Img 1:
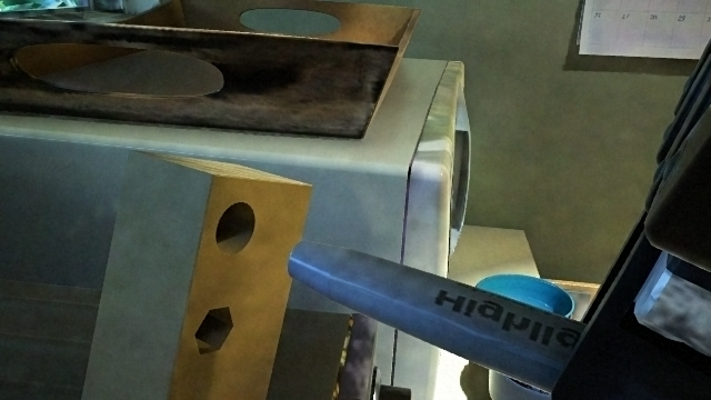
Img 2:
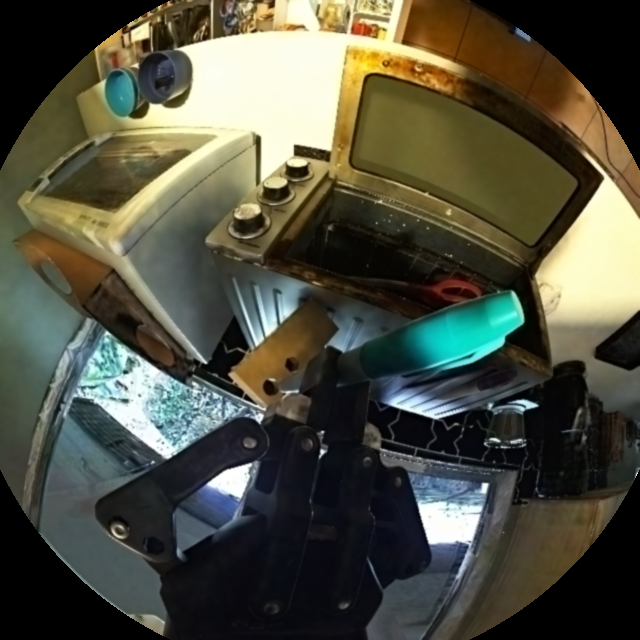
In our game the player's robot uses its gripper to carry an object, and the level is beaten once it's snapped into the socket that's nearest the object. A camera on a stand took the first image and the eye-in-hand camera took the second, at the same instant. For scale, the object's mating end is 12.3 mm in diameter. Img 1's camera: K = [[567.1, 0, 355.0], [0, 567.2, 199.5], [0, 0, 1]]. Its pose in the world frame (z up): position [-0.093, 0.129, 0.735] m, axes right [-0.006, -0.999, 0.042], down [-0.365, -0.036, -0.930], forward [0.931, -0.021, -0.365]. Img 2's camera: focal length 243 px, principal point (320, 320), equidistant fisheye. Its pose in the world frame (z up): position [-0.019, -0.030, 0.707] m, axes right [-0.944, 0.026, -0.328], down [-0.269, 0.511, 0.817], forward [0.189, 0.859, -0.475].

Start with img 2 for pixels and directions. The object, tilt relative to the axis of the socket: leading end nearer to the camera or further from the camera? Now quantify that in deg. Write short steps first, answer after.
If it were straight, the object would be seen about 22° from end-on
It's seen about 21° from end-on
Its tail end leans 22 - 21 = 1° nearer to the camera, so its leading end points further from the camera
Answer: Further, 1°

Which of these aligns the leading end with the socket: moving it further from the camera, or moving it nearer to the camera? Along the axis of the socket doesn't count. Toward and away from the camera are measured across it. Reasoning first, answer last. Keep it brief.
Img 2: leading end at (283, 386), socket at (271, 387)
Img 1: leading end at (298, 258), socket at (236, 228)
Let g be the gap along the axis, d the offset away from img 2's camera, and s the offset downward in img 2
s ≈ 0.2 mm
In img 2 it looks 9.0 mm out along the axis: 0.33 g + 0.94 d = 9.0
In img 1 it looks 15.8 mm out along the axis: 0.76 g - 0.3 d - 0.58 s = 15.8
Solving: g = 21.7 mm, d = 2.0 mm
Answer: Nearer

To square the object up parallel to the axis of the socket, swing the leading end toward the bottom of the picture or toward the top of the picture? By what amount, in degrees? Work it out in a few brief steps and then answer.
Leading end at (283, 386)
50 mm back along its center line: (315, 377)
If it were straight, that would be at (318, 383)
The difference has a component of 5.4 px toward the top of the picture
At about 1.84 px/mm, that's 5.4 / 1.84 = 2.9 mm
Its tail end leans asin(2.9 / 50) = 3° that way, so its leading end points toward the bottom of the picture
Answer: Up, 3°
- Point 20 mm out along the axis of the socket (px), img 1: (298, 250)
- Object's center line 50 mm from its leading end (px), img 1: (510, 337)
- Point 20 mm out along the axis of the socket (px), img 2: (280, 386)
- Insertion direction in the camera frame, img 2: [-0.50, 0.27, 0.82]
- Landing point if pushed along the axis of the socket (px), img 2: (273, 387)
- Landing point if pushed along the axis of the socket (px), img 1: (231, 234)
